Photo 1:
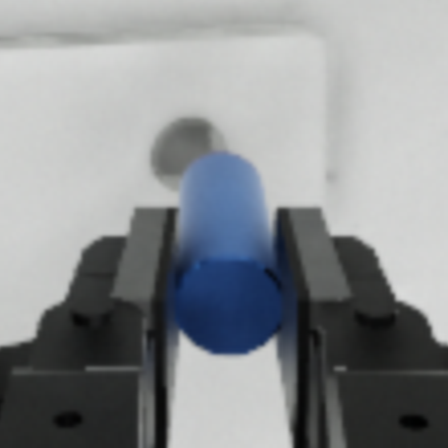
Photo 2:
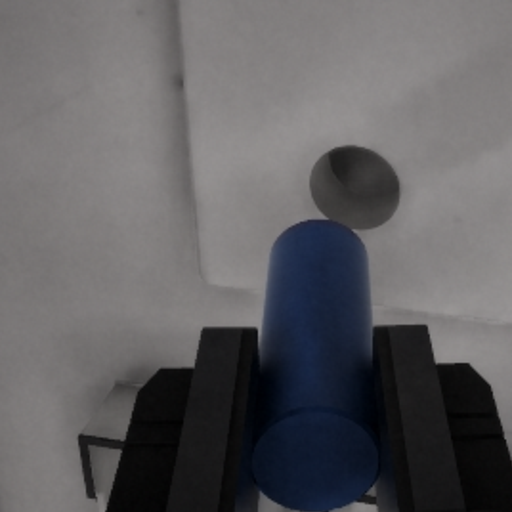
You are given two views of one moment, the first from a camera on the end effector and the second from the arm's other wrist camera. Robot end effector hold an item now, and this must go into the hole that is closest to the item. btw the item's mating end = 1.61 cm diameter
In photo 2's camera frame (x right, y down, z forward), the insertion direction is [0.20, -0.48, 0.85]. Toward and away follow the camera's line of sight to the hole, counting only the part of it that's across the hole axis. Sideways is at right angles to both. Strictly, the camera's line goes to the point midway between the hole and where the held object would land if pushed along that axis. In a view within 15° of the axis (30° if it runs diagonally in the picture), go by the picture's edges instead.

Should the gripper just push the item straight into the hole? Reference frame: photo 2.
Not yet. Swing the item's rear end 13 deg left and 8 deg farther from the camera, pivoting on its leading end. Then push it straight in.
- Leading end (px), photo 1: [221, 191]
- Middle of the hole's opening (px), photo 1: [189, 155]
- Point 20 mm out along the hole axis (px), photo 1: [214, 182]
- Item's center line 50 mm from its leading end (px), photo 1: [225, 306]
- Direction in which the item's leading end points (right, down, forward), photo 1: [0.03, -0.29, 0.96]
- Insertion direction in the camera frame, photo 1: [-0.23, -0.25, 0.94]
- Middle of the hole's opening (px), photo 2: [354, 189]
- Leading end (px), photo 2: [318, 262]
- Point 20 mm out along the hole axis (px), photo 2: [327, 240]
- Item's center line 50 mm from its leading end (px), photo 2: [320, 460]
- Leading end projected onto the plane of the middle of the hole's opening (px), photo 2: [356, 190]
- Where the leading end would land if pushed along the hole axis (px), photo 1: [187, 155]
